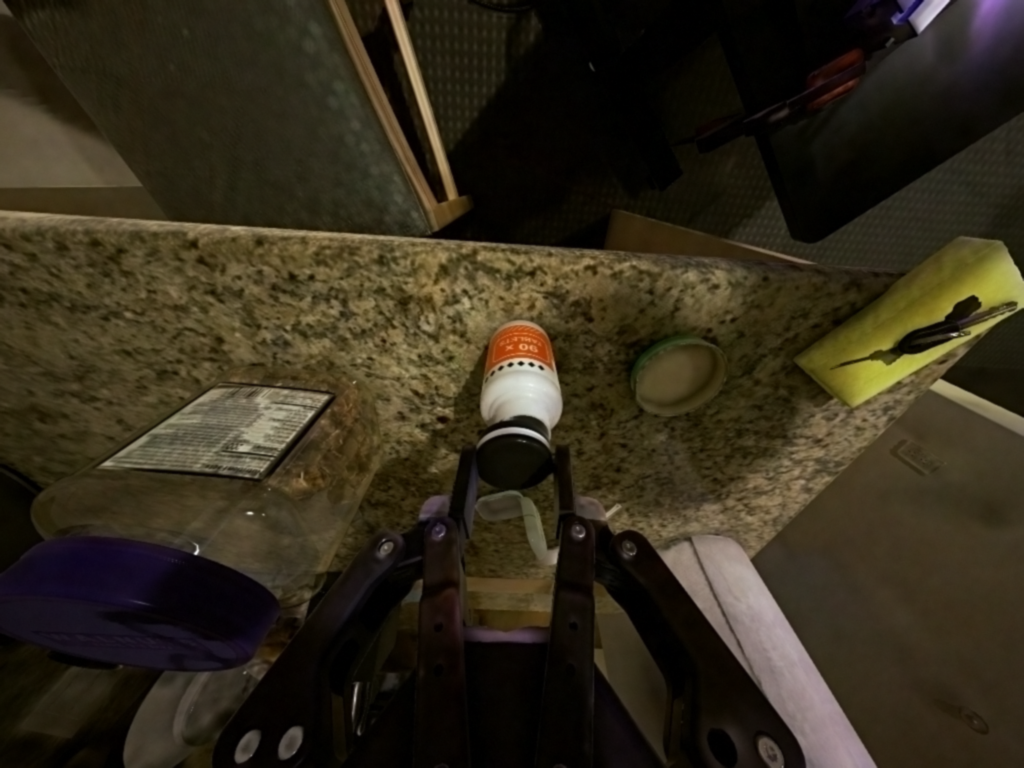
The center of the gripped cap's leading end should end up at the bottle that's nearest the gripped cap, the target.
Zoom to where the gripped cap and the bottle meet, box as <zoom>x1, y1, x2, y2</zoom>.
<zoom>450, 370, 590, 510</zoom>
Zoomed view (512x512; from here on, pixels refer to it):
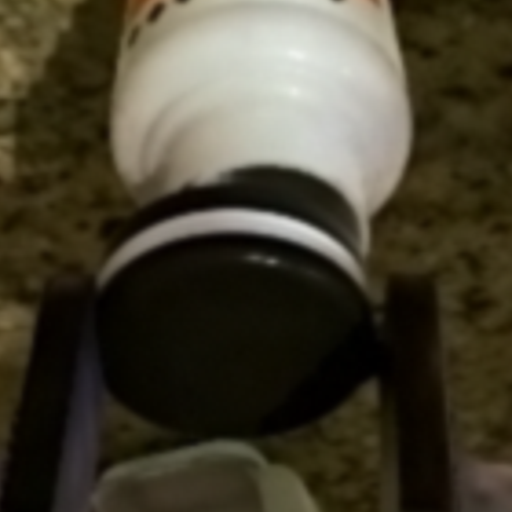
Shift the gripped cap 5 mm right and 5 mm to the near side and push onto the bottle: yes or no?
Yes. It's already straight, so go ahead.
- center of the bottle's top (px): [262, 240]
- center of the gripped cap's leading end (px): [231, 281]
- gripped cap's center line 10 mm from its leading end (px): [231, 335]
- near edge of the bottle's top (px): [263, 158]
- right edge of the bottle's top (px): [370, 240]
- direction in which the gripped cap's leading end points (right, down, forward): [0.00, -0.58, 0.82]
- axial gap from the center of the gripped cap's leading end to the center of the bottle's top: 3 mm
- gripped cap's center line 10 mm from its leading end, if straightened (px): [231, 334]
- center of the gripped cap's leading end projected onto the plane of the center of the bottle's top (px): [231, 265]
